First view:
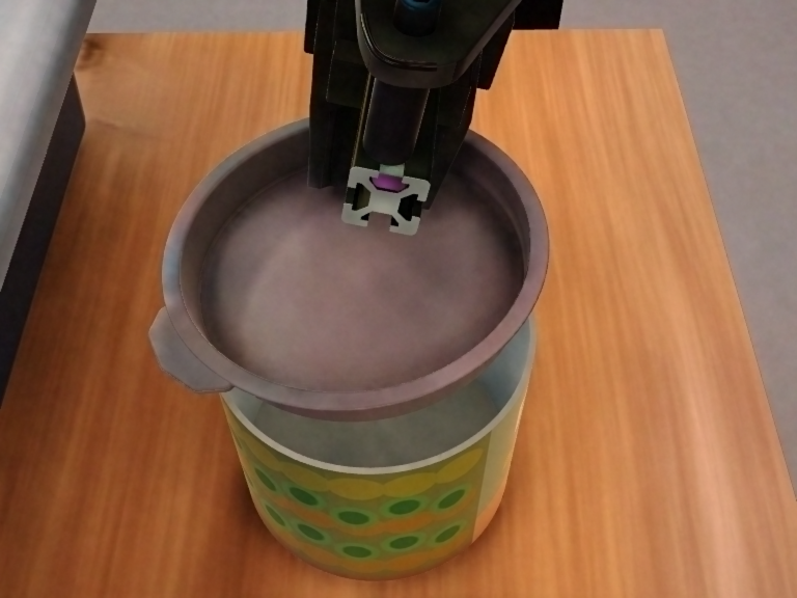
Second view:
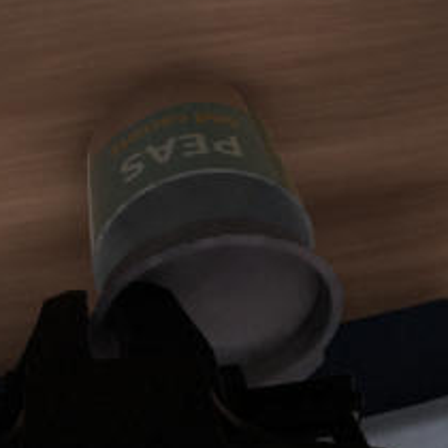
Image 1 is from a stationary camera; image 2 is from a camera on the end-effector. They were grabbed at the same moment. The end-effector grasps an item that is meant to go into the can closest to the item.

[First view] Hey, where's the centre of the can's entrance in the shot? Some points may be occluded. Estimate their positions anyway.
(372, 324)
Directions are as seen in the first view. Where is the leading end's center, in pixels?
(360, 277)
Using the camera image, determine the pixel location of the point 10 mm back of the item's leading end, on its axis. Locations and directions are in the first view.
(354, 241)
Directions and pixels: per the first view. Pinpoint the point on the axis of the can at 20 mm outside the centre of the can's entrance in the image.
(369, 258)
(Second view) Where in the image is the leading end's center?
(211, 300)
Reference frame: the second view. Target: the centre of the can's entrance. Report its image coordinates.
(205, 262)
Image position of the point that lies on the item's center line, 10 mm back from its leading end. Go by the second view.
(218, 328)
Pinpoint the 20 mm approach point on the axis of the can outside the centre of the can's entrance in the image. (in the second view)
(217, 311)
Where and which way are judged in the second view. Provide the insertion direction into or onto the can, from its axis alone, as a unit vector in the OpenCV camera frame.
[-0.13, -0.40, 0.91]
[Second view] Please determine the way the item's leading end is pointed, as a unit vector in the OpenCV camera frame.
[-0.14, -0.47, 0.87]
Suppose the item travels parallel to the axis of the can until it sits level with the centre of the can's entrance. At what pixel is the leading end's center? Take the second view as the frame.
(203, 267)
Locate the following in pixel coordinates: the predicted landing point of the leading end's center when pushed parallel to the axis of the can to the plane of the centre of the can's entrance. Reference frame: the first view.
(363, 321)
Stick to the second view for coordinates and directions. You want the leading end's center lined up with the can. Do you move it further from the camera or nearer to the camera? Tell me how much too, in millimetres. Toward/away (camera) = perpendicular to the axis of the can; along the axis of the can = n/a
nearer, 1.7 mm
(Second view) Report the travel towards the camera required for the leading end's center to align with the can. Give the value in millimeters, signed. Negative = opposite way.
1.7
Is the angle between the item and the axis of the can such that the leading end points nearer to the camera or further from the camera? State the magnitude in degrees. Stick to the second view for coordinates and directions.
nearer, 4 degrees
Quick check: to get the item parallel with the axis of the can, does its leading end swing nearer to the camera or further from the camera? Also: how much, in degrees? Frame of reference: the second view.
further, 4 degrees
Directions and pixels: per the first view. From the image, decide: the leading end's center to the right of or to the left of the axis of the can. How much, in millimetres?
left, 1.7 mm
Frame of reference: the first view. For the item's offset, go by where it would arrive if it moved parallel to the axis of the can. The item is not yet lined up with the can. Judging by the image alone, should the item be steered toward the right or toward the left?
Toward the right
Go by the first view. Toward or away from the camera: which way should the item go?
Toward the camera
